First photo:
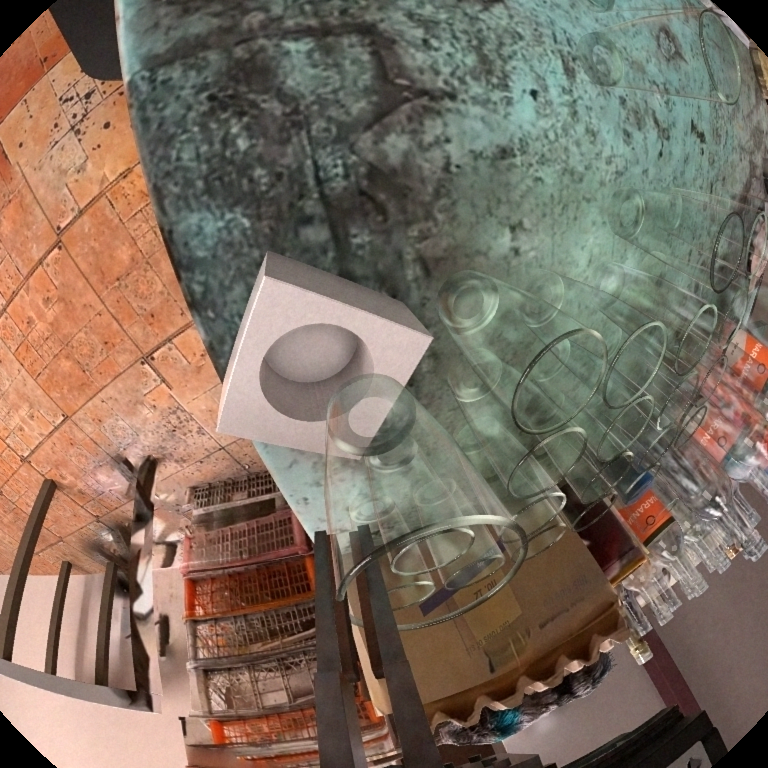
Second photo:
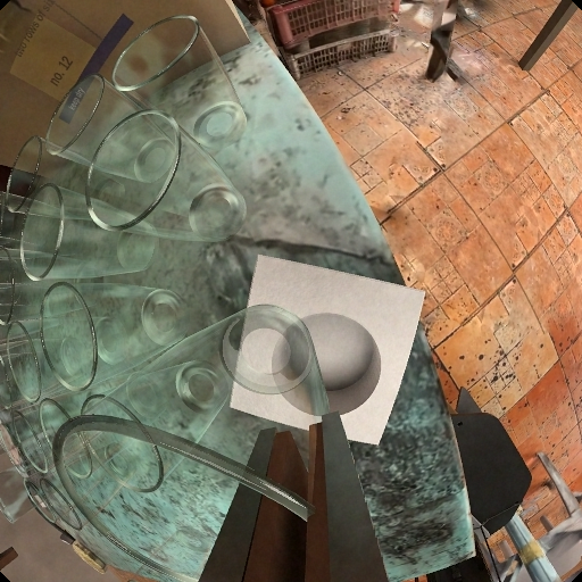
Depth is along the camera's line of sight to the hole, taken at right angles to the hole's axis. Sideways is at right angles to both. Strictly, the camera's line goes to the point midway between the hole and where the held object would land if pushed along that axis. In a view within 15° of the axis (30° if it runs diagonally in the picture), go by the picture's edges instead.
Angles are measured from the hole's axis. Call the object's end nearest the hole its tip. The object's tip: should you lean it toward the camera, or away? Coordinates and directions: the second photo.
away
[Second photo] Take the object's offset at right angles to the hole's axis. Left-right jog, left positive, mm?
-31.3 mm
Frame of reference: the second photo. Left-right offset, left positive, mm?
31.3 mm
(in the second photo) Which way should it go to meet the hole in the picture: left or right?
Right
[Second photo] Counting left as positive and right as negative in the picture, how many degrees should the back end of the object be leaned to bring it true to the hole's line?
8.2°
